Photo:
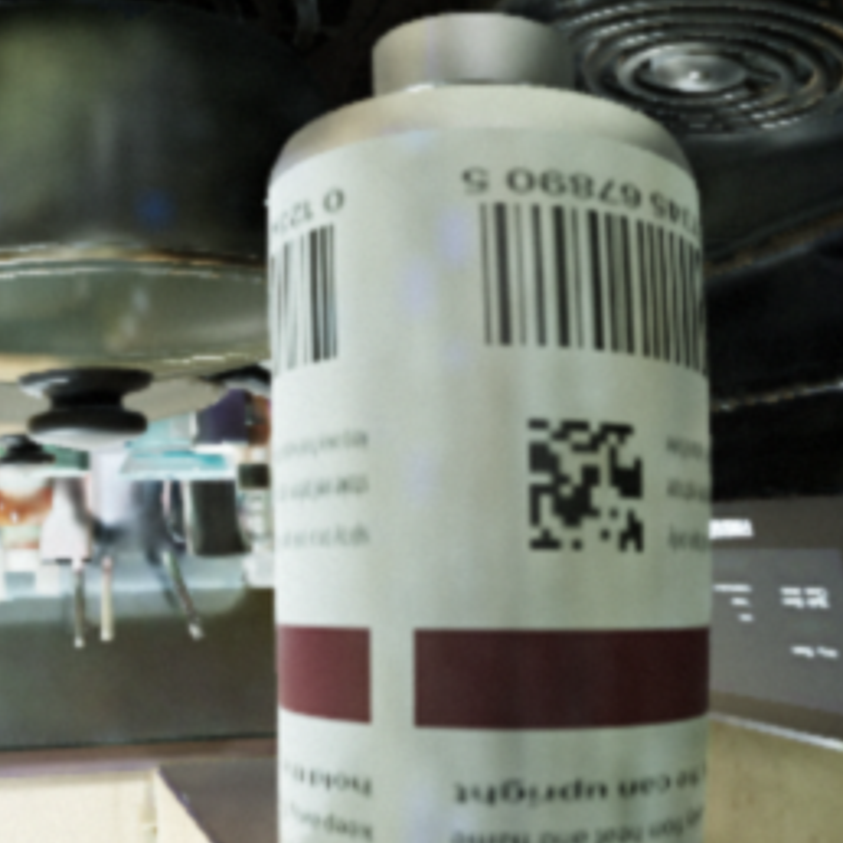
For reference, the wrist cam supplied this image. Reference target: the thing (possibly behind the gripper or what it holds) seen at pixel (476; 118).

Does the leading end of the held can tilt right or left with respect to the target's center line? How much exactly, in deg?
0°

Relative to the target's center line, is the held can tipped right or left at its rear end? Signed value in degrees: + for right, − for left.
0

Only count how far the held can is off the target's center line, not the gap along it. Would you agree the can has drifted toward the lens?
Yes

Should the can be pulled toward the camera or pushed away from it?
pushed

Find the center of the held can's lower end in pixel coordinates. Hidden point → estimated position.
[480, 156]

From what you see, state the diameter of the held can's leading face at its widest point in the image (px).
404 px

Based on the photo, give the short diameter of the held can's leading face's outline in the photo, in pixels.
133 px

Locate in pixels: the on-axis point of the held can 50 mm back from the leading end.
[493, 548]

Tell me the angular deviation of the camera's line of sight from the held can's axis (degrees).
70°

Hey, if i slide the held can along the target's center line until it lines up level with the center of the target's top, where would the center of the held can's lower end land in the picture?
[477, 106]
